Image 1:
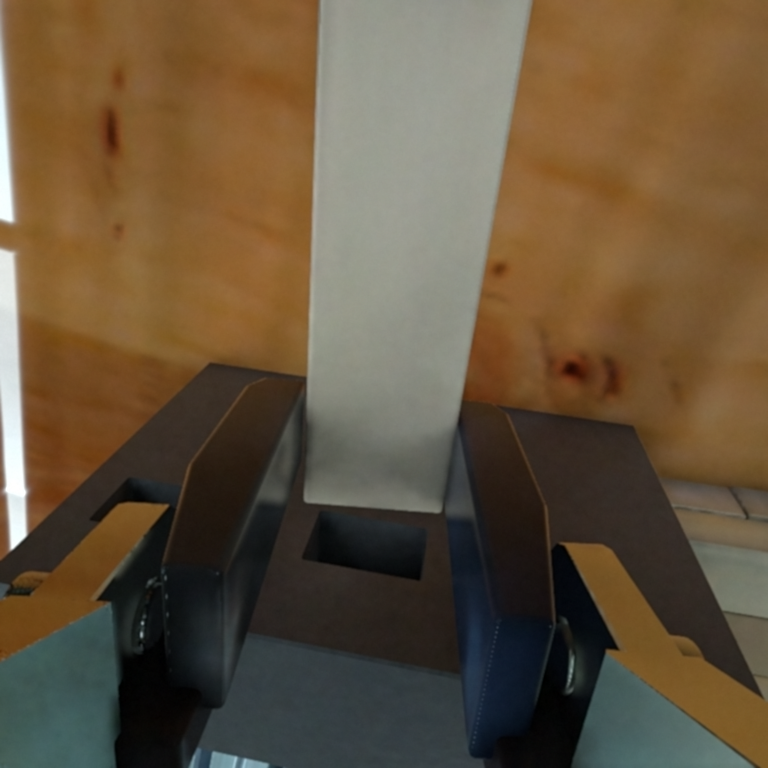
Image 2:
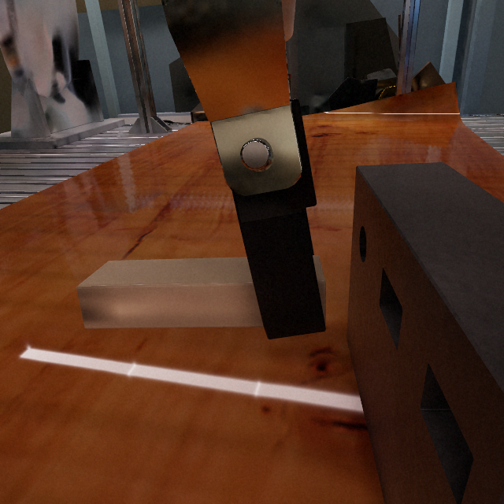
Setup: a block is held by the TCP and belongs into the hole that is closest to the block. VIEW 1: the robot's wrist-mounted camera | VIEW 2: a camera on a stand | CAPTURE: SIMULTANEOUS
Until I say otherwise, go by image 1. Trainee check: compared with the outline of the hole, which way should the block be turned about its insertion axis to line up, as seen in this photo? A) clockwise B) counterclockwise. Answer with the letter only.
A

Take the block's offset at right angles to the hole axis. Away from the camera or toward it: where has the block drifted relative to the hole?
Toward it
